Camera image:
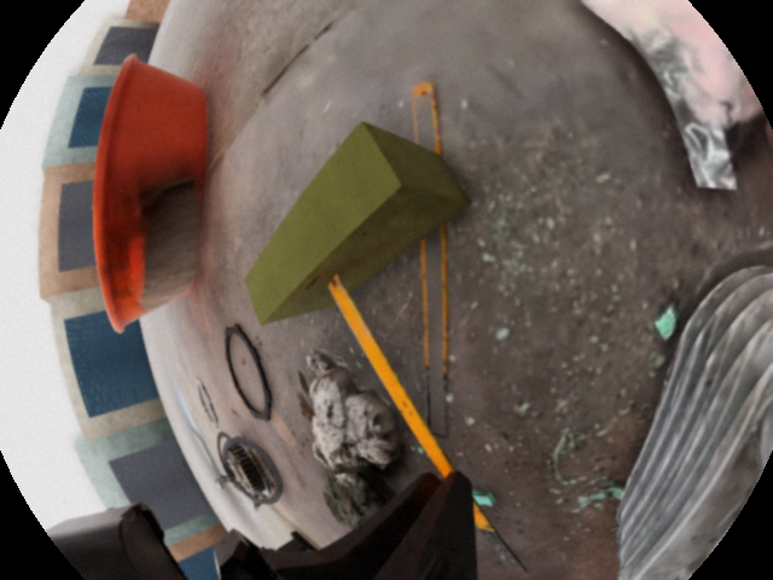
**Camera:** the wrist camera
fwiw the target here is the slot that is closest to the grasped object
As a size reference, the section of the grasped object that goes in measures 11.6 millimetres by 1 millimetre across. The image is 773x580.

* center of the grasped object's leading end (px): [332, 279]
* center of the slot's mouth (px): [313, 282]
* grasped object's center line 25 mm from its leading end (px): [363, 333]
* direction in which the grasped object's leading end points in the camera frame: [-0.51, -0.85, 0.16]
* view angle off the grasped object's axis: 74°
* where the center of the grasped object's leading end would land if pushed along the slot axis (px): [330, 274]
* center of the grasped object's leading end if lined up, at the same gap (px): [315, 287]

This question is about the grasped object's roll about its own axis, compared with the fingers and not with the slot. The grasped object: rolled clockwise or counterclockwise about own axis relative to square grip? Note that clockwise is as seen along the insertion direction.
counterclockwise

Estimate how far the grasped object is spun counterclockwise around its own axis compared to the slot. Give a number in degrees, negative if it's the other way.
13

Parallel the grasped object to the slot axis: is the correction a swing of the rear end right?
no
